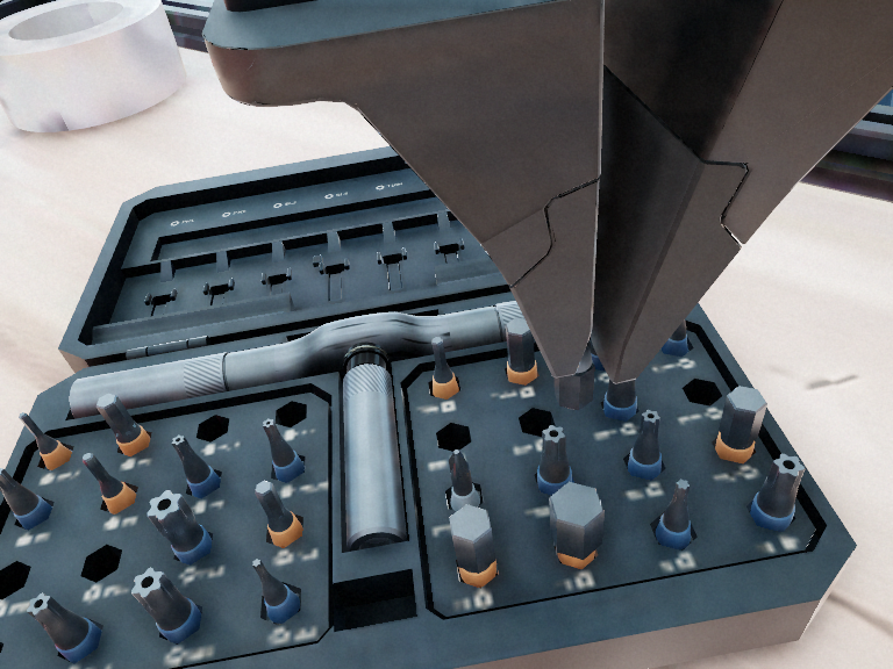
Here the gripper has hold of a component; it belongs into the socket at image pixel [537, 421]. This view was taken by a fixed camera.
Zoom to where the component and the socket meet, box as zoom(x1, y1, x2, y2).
zoom(450, 340, 670, 560)
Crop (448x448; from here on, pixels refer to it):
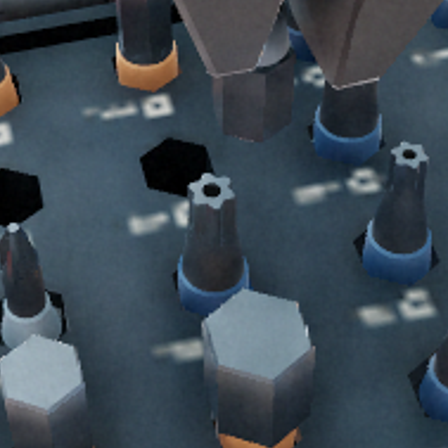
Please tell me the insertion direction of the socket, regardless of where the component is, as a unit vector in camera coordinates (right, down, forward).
[0.12, 0.73, 0.67]
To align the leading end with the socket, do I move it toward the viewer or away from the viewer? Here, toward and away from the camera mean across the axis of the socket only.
away
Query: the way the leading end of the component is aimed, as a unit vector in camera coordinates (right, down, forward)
[0.10, 0.74, 0.67]
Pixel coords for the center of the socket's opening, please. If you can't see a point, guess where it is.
[177, 166]
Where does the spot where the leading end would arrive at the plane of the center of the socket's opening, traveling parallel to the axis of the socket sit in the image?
[250, 225]
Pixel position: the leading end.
[251, 117]
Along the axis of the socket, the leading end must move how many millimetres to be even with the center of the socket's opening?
16 mm
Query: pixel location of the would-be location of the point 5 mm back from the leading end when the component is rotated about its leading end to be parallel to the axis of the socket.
[251, 80]
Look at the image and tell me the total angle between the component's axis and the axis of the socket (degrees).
1
